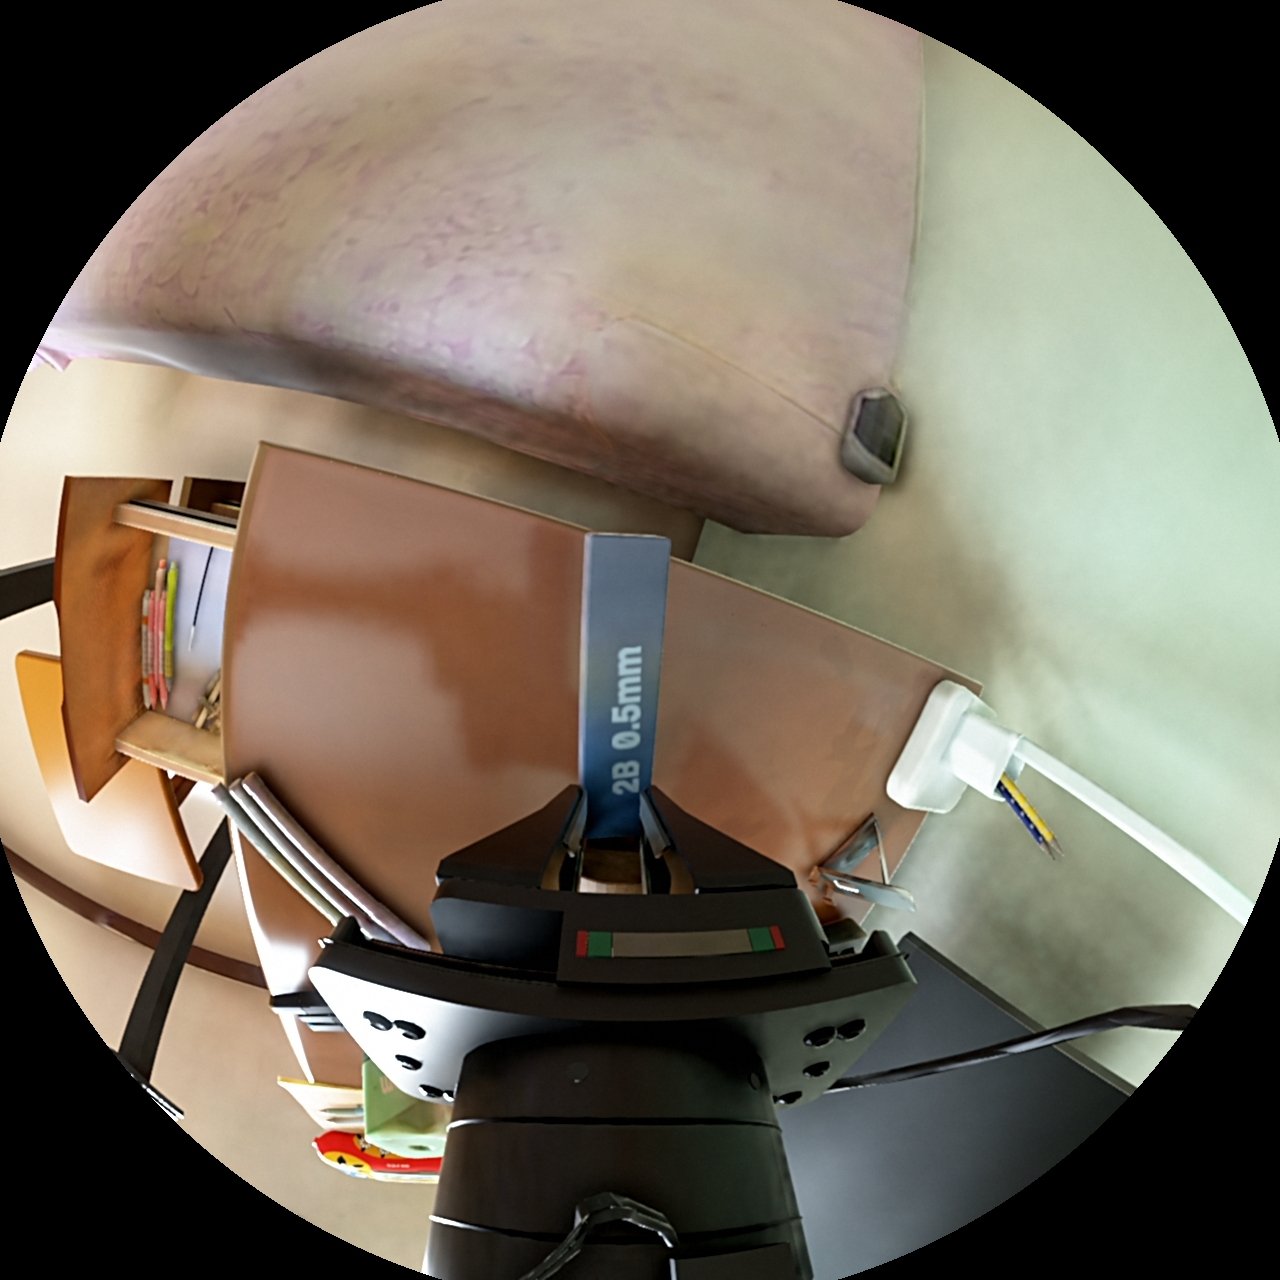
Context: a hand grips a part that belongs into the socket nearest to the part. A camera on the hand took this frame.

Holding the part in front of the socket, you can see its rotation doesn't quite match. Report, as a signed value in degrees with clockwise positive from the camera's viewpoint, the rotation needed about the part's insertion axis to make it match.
+15 degrees
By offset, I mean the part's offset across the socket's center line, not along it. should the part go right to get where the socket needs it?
yes
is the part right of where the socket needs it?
no
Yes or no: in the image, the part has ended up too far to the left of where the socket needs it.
Yes
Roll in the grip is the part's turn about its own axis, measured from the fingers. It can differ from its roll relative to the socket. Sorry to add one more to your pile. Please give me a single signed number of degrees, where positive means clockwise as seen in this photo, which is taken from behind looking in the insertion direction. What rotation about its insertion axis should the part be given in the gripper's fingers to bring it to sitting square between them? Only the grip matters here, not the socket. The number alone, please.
11
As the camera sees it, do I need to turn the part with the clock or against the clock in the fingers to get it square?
with
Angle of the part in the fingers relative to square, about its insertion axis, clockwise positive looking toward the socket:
-11°
